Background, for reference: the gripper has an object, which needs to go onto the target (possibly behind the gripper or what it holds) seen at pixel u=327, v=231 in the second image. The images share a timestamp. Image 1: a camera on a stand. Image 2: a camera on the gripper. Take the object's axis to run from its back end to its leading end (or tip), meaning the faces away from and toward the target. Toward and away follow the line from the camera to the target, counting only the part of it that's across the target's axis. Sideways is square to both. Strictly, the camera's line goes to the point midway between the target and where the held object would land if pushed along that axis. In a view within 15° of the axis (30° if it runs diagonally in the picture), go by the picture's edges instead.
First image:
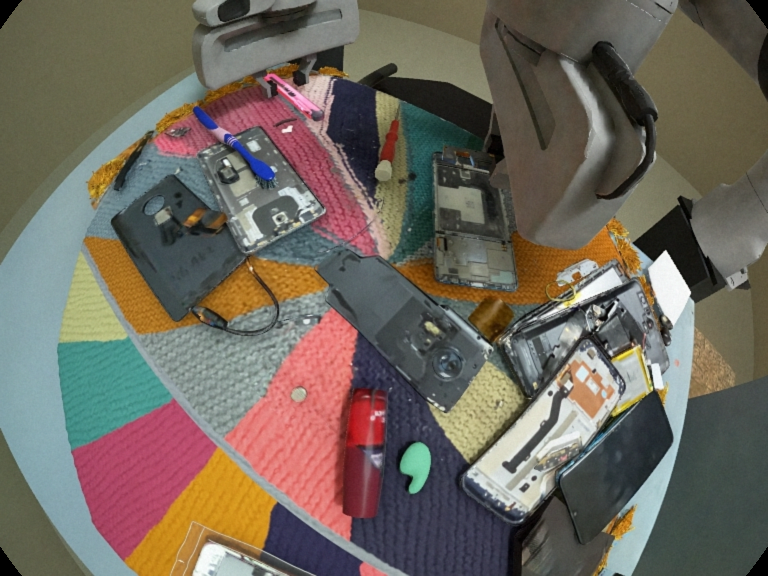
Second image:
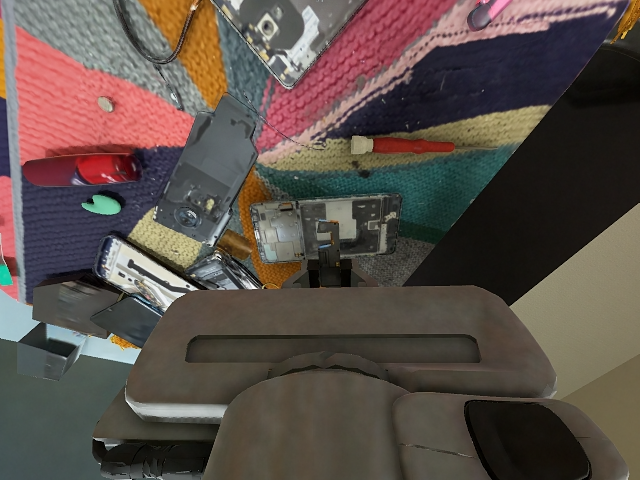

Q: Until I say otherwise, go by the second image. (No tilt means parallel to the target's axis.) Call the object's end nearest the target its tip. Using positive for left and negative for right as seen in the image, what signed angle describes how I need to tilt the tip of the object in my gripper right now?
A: 3.2°

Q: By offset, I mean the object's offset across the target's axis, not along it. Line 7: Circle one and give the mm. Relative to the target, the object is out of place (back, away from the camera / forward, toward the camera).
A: Forward, toward the camera, 12.9 mm

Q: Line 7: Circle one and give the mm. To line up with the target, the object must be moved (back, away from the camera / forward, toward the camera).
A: Back, away from the camera, 12.9 mm

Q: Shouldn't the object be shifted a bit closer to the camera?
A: No
